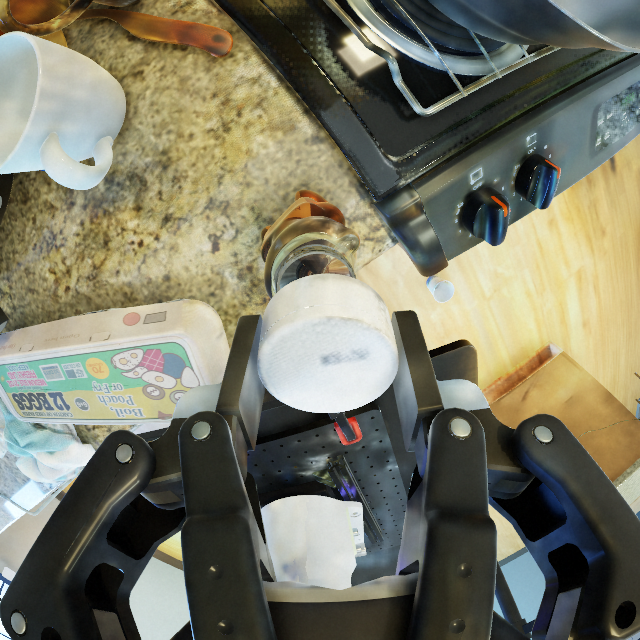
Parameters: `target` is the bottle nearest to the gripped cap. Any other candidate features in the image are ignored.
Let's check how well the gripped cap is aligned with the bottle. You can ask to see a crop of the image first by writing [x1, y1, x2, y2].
[170, 210, 420, 460]
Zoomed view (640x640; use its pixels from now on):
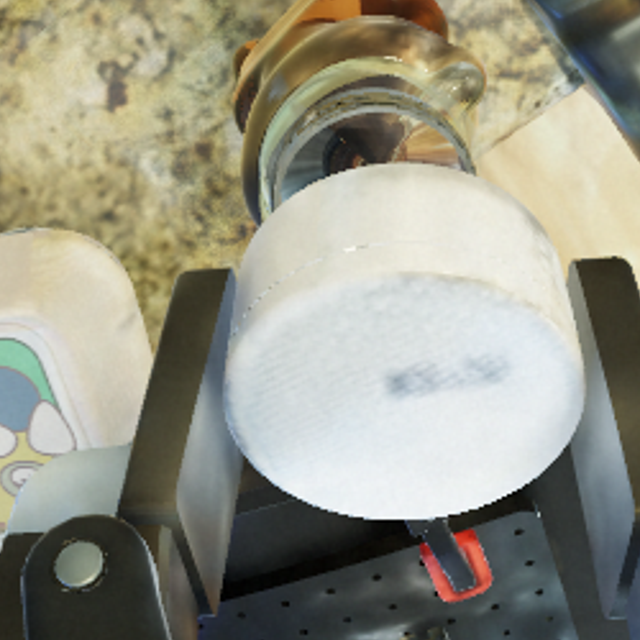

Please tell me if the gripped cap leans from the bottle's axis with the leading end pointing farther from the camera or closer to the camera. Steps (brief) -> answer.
If it were straight, the gripped cap would be seen about 28° from end-on
It's seen about 39° from end-on
Its back end leans 39 - 28 = 11° farther from the camera, so its leading end points closer to the camera
=> Closer

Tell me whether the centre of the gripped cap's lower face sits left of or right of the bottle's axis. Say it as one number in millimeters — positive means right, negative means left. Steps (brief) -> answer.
Leading end at [400, 304], bottle at [376, 206]
Gap along the axis ≈ 33.5 mm
Pushed straight on, it lands at [377, 208]
Its miss has a component of 0.2 px right
Scale that way ≈ 6.23 px/mm
Offset = 0.2 / 6.23 = 0.0 mm
=> 0.0

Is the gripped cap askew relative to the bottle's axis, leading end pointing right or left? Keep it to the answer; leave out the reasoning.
Right

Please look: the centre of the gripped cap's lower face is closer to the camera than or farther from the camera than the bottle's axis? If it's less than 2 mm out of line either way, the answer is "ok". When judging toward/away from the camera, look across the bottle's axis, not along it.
ok

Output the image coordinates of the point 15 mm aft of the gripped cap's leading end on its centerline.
[404, 390]

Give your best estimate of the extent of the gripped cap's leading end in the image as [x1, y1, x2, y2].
[237, 161, 561, 416]

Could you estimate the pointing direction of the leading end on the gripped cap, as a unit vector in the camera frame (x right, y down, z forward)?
[-0.01, -0.61, 0.79]

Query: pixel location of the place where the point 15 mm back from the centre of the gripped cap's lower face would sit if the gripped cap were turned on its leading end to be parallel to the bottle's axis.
[415, 367]
